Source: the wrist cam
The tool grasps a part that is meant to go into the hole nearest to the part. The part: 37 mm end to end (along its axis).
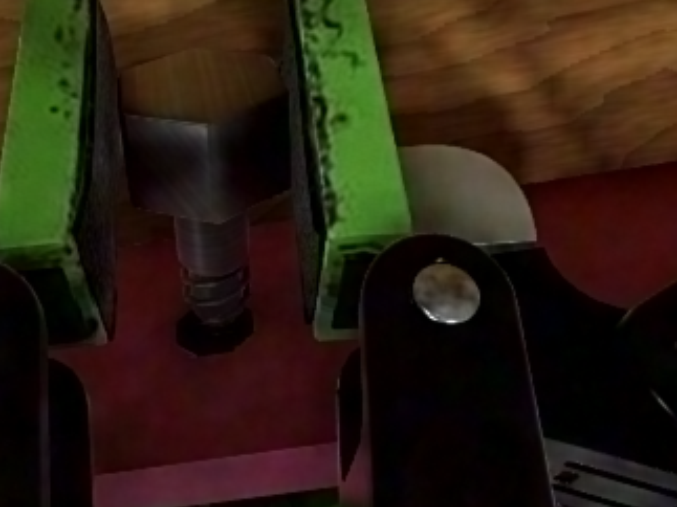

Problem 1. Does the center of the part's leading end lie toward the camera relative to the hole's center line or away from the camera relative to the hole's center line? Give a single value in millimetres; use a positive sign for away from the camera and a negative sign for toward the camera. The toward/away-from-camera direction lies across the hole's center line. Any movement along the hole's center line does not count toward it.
-2
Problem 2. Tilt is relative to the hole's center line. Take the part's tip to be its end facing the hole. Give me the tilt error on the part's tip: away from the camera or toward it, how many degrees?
Away from the camera, 2°
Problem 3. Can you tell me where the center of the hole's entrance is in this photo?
(213, 322)
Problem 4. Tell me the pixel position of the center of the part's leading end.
(218, 315)
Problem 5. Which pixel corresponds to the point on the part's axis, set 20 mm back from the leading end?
(209, 198)
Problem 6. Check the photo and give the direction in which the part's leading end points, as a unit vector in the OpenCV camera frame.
[0.06, 0.87, 0.48]
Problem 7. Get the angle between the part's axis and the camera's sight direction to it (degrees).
49
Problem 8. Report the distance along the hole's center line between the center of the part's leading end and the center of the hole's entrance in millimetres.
2 mm
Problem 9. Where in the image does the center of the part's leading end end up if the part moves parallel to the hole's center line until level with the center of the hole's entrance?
(221, 328)
